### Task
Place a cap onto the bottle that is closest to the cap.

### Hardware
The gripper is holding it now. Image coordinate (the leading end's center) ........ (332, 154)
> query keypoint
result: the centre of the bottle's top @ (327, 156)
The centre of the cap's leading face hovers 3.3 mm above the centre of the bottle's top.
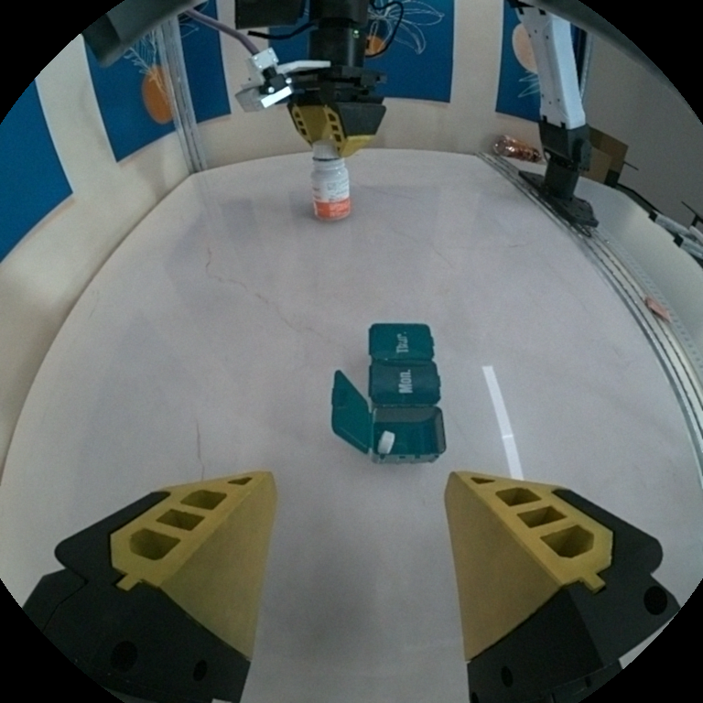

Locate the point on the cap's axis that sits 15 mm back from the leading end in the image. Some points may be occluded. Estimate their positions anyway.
(331, 142)

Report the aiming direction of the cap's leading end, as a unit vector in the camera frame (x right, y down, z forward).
[0.01, 0.60, 0.80]

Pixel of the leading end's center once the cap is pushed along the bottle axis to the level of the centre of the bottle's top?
(332, 156)

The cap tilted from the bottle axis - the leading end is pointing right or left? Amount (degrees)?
Left, 1°

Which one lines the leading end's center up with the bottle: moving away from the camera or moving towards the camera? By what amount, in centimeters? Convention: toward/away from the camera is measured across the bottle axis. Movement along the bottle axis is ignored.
Hard to tell from this view: somewhere between 1.30 cm towards and 0.70 cm away. A closer look or another angle would help.
